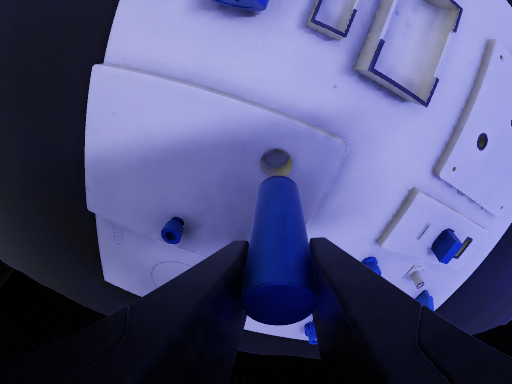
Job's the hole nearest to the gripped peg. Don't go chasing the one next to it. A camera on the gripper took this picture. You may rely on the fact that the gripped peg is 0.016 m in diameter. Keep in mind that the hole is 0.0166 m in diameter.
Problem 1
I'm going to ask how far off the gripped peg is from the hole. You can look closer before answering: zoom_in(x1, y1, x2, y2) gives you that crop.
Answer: zoom_in(150, 130, 390, 370)
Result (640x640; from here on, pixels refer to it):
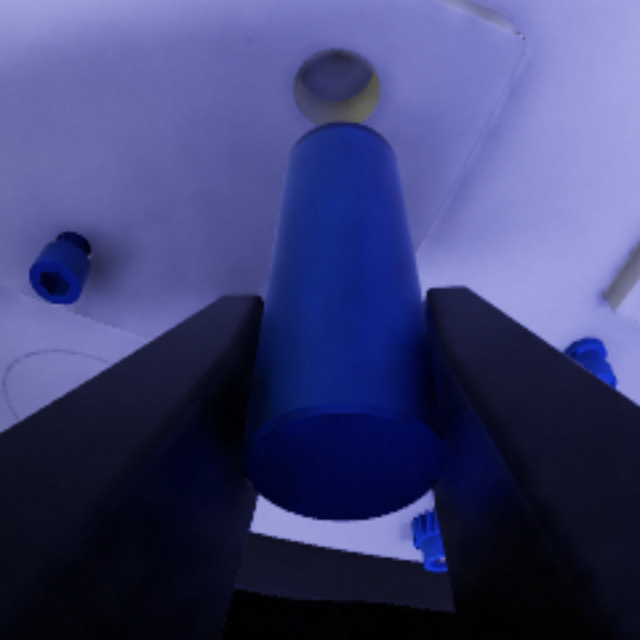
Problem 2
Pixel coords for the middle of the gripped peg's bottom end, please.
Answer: (342, 172)
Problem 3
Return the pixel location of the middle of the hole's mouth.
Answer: (336, 90)
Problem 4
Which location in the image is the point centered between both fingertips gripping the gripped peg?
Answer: (359, 318)
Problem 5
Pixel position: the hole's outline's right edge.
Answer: (379, 89)
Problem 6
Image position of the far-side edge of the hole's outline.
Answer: (338, 129)
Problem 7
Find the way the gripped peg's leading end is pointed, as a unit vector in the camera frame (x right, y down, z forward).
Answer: [0.07, -0.46, 0.89]
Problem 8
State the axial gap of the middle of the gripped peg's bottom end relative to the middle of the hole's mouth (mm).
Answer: 36.8
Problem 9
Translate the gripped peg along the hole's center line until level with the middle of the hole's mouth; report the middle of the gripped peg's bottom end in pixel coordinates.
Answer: (338, 78)
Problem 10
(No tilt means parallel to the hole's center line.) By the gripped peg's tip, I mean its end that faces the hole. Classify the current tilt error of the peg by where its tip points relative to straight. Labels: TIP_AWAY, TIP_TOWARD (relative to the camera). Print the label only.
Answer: TIP_AWAY
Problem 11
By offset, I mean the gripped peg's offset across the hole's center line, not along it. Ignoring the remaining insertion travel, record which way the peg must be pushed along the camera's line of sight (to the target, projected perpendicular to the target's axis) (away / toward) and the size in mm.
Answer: Away, 2.5 mm
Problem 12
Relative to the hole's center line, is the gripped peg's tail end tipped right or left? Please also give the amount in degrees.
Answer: 0°
